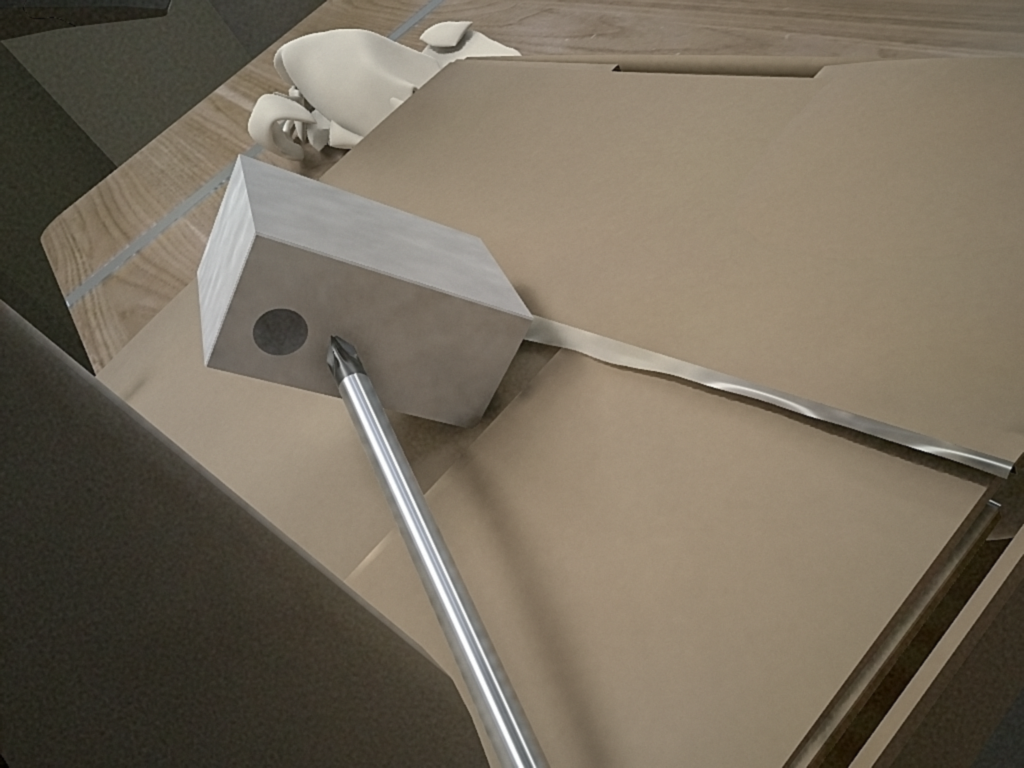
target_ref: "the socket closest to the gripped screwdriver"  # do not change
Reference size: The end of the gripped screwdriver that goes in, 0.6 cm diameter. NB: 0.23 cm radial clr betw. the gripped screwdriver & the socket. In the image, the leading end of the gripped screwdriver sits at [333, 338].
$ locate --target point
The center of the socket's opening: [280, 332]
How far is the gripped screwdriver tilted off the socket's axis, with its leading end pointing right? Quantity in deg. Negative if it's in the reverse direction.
-5
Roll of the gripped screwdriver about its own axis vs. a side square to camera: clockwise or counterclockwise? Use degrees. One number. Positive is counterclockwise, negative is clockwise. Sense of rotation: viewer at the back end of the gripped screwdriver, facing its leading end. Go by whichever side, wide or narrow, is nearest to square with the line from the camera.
-33
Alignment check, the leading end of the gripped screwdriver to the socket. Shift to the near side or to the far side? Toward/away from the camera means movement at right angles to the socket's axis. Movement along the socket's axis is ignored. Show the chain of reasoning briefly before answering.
Leading end at [333, 338], socket at [280, 332]
Gap along the axis ≈ 2.6 mm
Pushed straight in, it lands at [331, 331]
Its miss has a component of 11.1 px to the far side
Scale that way ≈ 4.41 px/mm
Offset = 11.1 / 4.41 = 2.5 mm
So: near side
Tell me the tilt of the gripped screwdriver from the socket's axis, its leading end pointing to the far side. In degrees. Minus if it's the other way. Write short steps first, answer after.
Leading end at [333, 338]
50 mm back along its center line: [419, 532]
If it were straight, that would be at [382, 499]
The difference has a component of 46.8 px to the far side
At about 4.69 px/mm, that's 46.8 / 4.69 = 10.0 mm
Its back end leans asin(10.0 / 50) = 12° that way, so its leading end points to the near side
So: -12
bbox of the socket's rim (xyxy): [252, 308, 307, 355]
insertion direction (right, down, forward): [-0.30, -0.54, 0.79]
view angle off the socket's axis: 30°
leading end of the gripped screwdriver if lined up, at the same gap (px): [282, 338]
